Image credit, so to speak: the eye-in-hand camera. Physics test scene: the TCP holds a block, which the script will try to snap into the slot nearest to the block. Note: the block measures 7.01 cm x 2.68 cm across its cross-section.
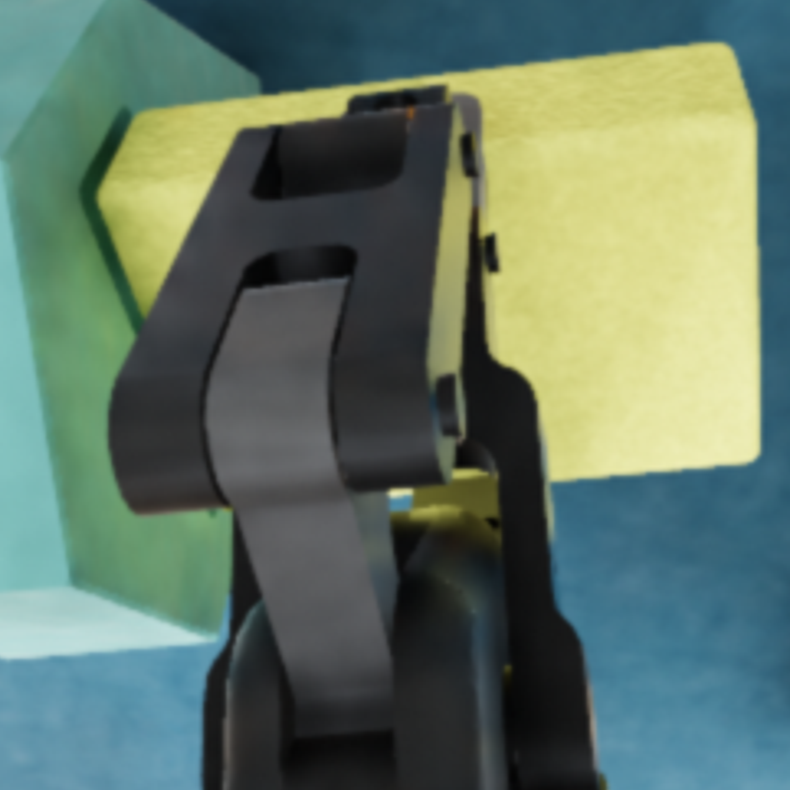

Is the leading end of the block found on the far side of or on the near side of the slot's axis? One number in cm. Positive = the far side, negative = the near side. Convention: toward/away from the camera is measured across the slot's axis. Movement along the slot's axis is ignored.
-0.2
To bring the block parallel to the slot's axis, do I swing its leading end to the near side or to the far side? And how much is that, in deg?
1 deg to the far side
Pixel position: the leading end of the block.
[176, 322]
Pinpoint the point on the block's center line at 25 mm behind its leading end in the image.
[318, 307]
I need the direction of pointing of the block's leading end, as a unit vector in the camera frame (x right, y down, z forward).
[-0.99, 0.10, 0.07]
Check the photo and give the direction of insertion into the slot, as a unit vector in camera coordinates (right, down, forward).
[-0.99, 0.10, 0.09]
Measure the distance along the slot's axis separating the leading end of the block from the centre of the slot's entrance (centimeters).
0.2
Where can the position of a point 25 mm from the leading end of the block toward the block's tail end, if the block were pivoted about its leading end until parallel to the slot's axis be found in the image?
[317, 307]
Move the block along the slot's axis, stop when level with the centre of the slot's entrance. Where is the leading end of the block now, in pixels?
[166, 323]
